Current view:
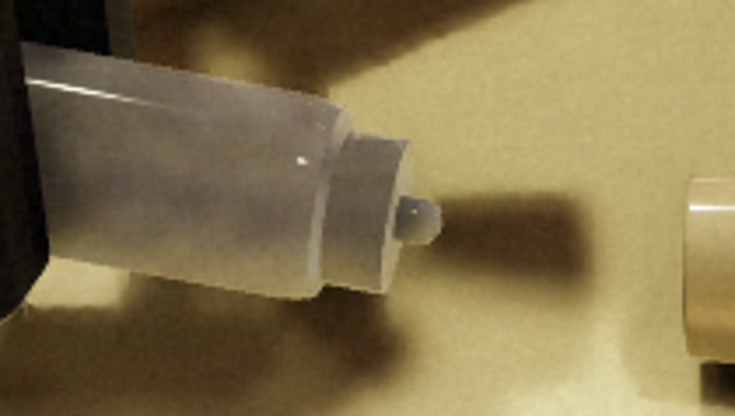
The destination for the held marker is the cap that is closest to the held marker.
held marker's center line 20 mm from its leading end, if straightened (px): (204, 224)
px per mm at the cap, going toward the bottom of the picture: 12.7
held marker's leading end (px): (442, 225)
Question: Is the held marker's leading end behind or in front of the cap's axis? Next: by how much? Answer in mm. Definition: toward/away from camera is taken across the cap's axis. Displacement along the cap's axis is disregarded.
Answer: Unclear from this view: probably between 20.0 mm in front and 1.0 mm behind. A closer look or another angle would help.
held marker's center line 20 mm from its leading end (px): (196, 179)
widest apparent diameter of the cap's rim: 165 px
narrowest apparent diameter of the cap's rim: 9 px
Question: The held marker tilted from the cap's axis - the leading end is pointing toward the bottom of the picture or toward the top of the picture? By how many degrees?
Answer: down, 10°
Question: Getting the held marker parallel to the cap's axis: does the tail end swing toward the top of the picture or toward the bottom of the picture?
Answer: down
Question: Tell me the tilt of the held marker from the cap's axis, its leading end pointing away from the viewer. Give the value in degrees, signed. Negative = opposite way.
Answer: 8
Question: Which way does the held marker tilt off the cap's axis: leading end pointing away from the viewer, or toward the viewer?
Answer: away
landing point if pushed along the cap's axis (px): (685, 225)
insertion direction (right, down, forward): [0.97, 0.01, -0.24]
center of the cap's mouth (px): (688, 266)
